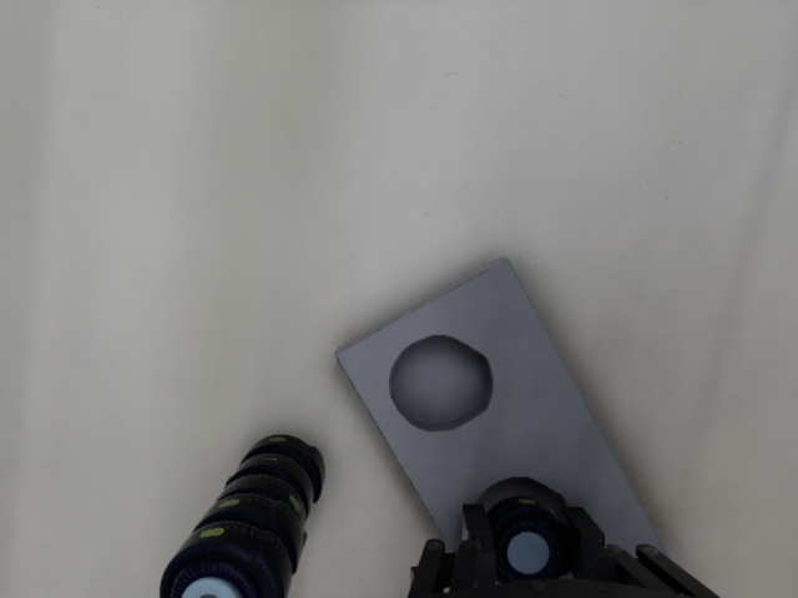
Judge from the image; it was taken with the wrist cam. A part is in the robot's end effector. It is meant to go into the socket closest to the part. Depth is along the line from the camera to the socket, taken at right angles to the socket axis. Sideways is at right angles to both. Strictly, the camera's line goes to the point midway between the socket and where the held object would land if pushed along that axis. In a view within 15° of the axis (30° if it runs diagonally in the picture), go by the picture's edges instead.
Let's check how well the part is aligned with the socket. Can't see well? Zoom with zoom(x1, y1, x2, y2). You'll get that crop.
zoom(440, 408, 630, 598)
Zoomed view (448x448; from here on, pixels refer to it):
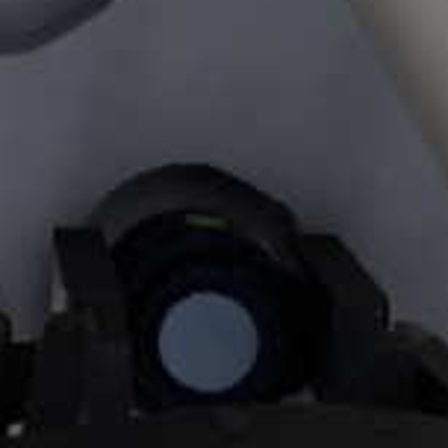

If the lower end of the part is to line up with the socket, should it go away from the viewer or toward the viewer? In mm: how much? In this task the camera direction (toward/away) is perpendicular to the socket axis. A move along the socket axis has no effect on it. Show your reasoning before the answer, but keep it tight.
Leading end at (195, 303), socket at (189, 270)
Gap along the axis ≈ 3.3 mm
Pushed straight in, it lands at (190, 290)
Its miss has a component of 19.7 px away from the viewer
Scale that way ≈ 6.1 px/mm
Offset = 19.7 / 6.1 = 3.2 mm
Answer: toward, 3.2 mm

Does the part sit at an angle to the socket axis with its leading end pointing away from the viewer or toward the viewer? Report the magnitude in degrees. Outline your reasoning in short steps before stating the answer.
If it were straight, the part would be seen about 34° from end-on
It's seen about 27° from end-on
Its rear end leans 34 - 27 = 7° toward the viewer, so its leading end points away from the viewer
Answer: away, 7°

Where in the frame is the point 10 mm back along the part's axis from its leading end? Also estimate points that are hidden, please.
(211, 335)

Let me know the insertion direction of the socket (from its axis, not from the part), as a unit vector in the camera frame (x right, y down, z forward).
[0.01, -0.13, 0.99]

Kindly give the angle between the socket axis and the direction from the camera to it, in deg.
33°

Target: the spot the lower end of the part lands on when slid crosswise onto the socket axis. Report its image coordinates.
(194, 282)

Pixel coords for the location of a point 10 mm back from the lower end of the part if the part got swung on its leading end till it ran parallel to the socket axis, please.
(211, 344)
